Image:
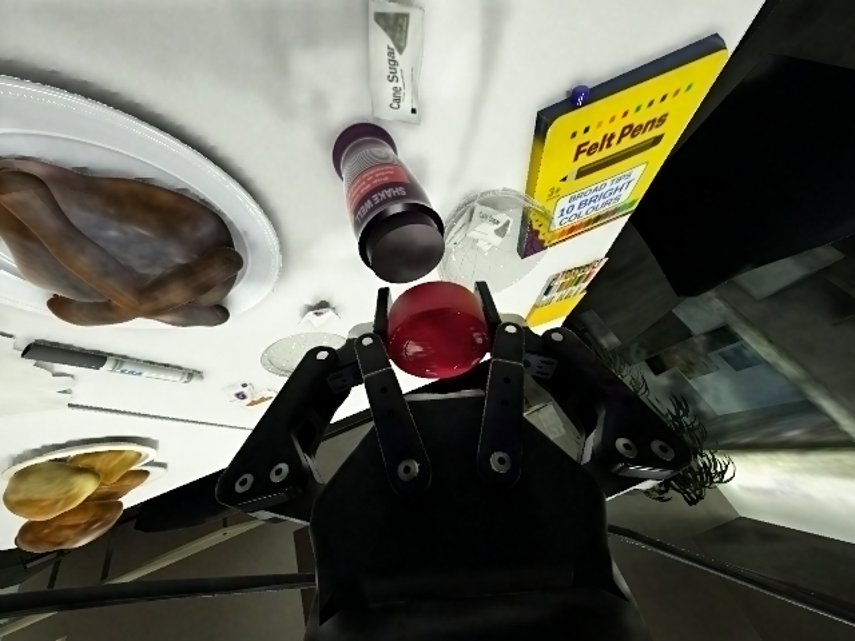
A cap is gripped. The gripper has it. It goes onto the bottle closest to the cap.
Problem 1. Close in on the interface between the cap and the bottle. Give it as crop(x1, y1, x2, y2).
crop(350, 190, 540, 380)
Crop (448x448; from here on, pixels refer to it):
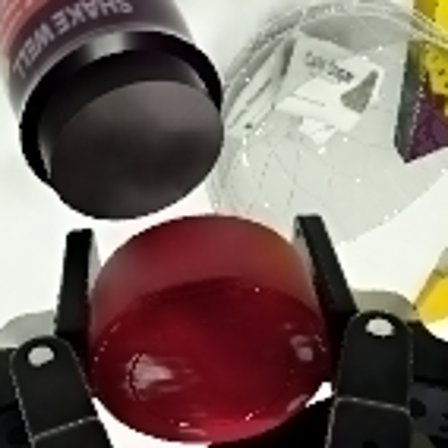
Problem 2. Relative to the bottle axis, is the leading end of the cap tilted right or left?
right
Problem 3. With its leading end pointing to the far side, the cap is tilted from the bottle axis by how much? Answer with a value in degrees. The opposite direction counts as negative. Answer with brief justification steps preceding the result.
If it were straight, the cap would be seen about 61° from end-on
It's seen about 42° from end-on
Its tail end leans 61 - 42 = 19° to the near side, so its leading end points to the far side
Answer: 19
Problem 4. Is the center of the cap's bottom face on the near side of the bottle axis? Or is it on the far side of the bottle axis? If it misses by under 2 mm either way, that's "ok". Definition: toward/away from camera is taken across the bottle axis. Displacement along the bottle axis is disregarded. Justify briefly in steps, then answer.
Leading end at [201, 304], bottle at [139, 158]
Gap along the axis ≈ 33.6 mm
Pushed straight on, it lands at [155, 198]
Its miss has a component of 42.8 px to the far side
Scale that way ≈ 2.77 px/mm
Offset = 42.8 / 2.77 = 15.5 mm
Answer: far side
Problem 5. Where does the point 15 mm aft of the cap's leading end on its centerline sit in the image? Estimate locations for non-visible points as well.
[208, 351]
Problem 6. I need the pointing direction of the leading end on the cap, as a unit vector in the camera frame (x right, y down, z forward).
[-0.06, -0.67, 0.74]
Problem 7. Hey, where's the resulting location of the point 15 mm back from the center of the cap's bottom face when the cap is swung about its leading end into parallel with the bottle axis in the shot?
[226, 359]
